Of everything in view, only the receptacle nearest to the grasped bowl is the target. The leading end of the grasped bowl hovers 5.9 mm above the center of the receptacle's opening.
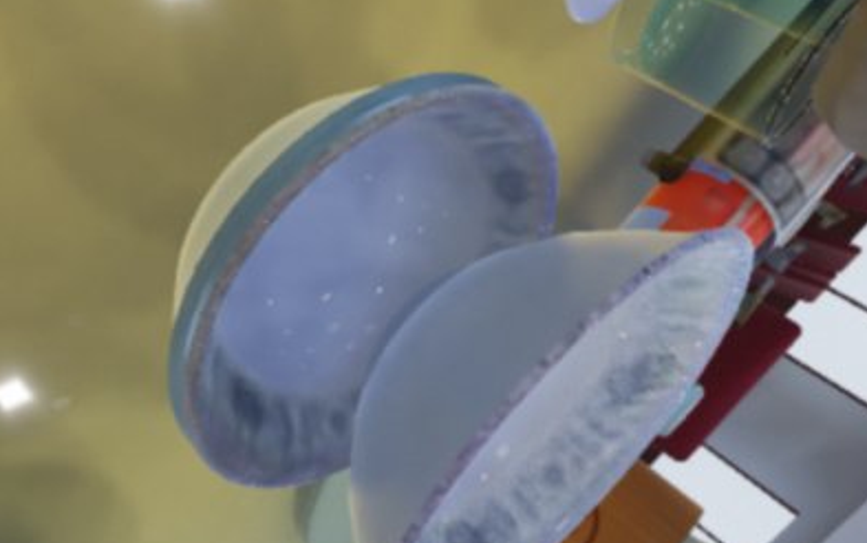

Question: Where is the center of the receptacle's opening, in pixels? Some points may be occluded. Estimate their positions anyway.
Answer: (408, 323)
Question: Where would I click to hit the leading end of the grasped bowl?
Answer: (439, 348)
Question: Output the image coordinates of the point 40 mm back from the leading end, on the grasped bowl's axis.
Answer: (552, 446)
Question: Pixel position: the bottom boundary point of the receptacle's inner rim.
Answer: (269, 485)
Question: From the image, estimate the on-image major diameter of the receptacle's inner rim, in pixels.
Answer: 463 px
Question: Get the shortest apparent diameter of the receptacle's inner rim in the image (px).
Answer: 239 px
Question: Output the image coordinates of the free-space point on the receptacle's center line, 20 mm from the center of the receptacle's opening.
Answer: (464, 371)
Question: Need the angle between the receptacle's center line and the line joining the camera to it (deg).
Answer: 61°
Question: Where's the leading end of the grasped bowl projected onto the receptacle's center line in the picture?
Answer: (424, 336)
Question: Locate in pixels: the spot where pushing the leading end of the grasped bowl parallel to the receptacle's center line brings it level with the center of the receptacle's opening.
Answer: (424, 335)
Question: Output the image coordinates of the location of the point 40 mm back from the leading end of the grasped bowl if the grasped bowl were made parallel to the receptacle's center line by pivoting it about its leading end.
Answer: (555, 448)
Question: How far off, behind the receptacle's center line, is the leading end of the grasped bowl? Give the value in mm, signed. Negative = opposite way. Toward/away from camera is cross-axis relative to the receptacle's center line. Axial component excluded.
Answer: 11
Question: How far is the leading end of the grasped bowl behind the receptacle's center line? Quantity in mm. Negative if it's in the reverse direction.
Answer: 11
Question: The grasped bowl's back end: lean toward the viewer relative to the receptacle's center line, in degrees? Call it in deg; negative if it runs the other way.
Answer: 6
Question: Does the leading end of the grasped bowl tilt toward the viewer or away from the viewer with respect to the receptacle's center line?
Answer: Away
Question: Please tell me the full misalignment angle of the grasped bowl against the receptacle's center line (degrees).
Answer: 6°
